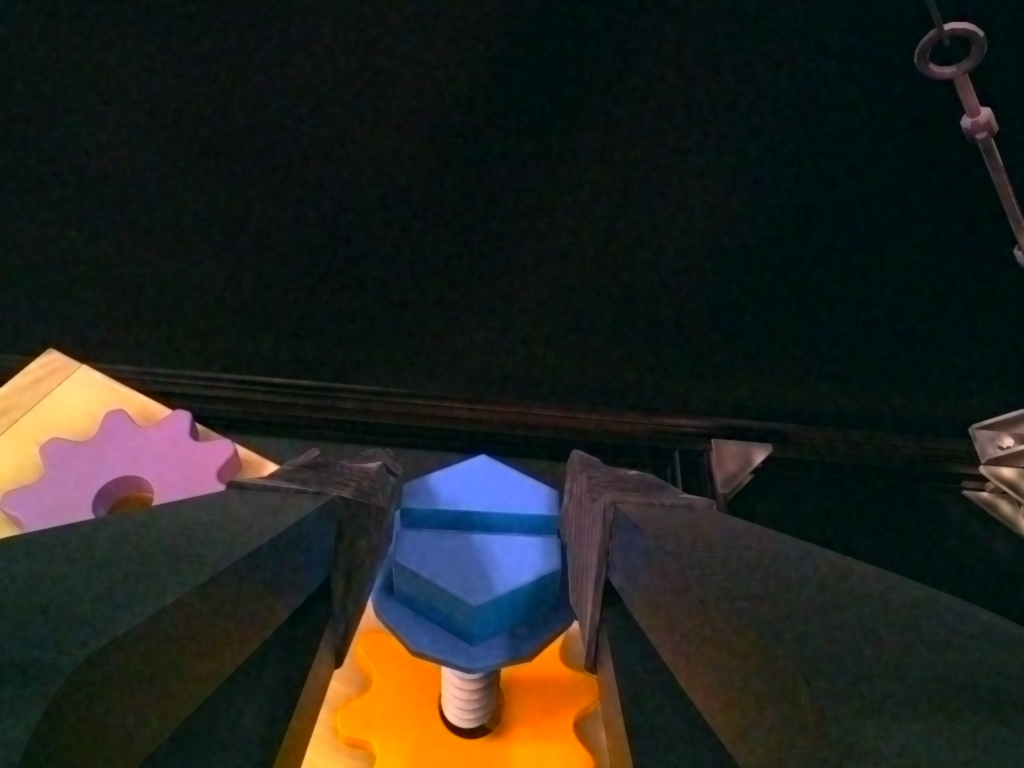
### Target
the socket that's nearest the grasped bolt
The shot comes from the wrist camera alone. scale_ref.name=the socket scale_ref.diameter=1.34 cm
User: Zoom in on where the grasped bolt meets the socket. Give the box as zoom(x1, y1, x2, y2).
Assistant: zoom(350, 568, 550, 768)
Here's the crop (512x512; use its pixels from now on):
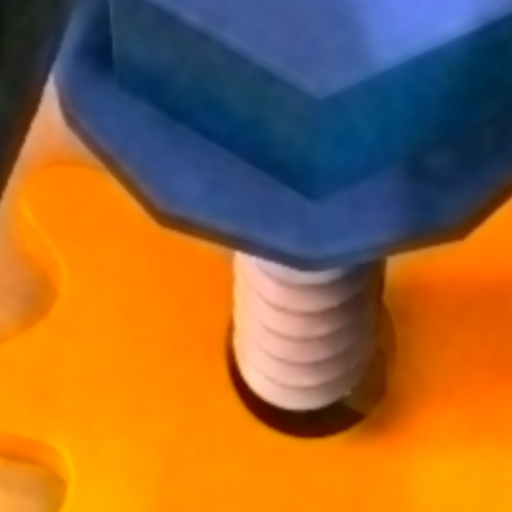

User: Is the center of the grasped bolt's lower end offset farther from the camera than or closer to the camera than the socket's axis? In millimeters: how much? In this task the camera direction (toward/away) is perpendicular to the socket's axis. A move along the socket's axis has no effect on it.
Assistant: 0.4 mm closer

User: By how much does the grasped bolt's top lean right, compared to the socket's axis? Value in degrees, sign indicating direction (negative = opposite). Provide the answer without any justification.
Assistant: -3

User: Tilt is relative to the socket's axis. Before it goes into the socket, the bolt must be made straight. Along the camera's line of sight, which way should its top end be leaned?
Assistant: Toward the camera
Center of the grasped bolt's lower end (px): (307, 337)
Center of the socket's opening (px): (312, 346)
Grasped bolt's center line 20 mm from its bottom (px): (314, 212)
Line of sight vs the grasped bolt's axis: 24°
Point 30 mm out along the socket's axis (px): (334, 222)
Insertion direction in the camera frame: [-0.09, 0.61, 0.79]
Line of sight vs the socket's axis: 15°
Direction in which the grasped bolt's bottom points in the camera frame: [-0.06, 0.73, 0.68]
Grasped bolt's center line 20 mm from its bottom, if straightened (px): (321, 256)
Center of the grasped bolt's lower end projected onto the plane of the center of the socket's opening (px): (305, 350)
